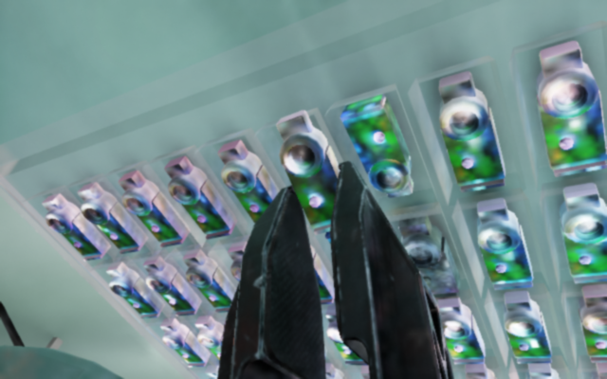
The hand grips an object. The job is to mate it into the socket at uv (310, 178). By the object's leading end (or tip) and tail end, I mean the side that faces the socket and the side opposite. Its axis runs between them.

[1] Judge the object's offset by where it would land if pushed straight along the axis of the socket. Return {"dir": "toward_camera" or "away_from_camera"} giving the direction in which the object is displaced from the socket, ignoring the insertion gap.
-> {"dir": "toward_camera"}
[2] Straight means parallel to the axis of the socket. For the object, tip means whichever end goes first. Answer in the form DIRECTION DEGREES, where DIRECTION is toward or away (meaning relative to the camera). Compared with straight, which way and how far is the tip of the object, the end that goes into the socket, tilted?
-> away 15.2
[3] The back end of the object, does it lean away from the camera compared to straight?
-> No
